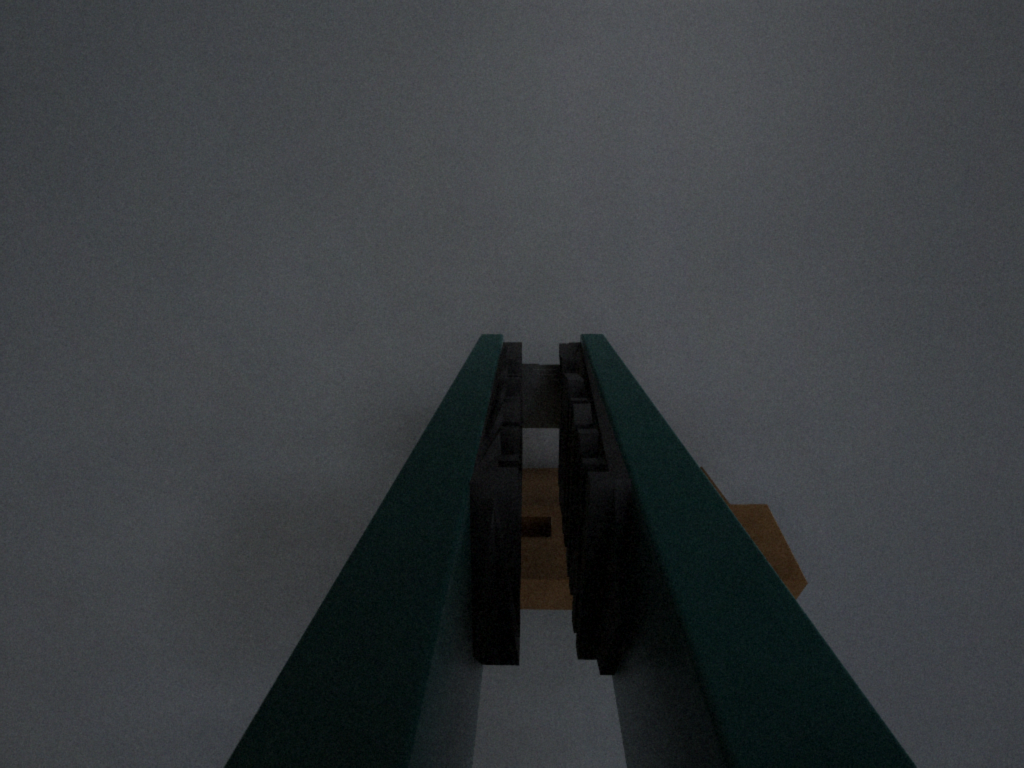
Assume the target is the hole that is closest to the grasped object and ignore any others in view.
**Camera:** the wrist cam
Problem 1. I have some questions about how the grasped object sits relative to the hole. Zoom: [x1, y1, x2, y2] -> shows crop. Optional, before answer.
[420, 310, 670, 560]
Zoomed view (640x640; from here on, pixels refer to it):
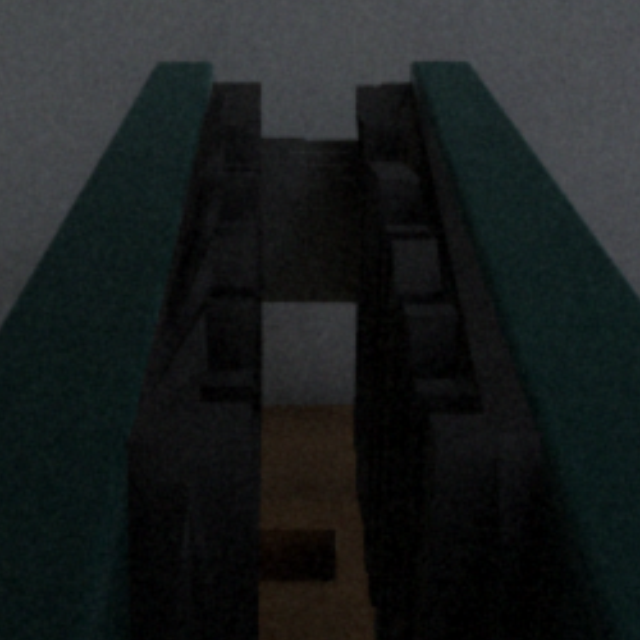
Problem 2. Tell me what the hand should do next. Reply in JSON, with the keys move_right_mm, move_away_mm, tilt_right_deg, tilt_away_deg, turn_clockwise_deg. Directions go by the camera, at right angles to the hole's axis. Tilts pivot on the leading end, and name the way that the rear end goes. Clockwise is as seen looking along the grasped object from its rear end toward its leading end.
{"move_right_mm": -2.4, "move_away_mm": -2.1, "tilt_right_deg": -2, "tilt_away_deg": -13, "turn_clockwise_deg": -1}
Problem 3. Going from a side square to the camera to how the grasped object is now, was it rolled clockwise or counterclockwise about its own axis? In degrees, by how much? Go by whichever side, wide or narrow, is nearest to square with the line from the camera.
0.6° counterclockwise
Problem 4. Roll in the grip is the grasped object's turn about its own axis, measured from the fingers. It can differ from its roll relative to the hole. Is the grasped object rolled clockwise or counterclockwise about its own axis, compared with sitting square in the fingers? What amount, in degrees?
0.3° clockwise
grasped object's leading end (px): (303, 287)
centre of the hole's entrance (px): (284, 554)
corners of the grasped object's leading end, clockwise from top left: (248, 272), (358, 273), (362, 303), (245, 301)
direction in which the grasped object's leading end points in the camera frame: [0.02, 0.91, 0.42]
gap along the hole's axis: 33 mm
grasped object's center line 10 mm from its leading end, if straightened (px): (301, 186)
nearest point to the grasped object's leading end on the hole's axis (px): (273, 306)
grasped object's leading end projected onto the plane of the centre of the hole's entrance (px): (309, 535)
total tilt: 13.5°
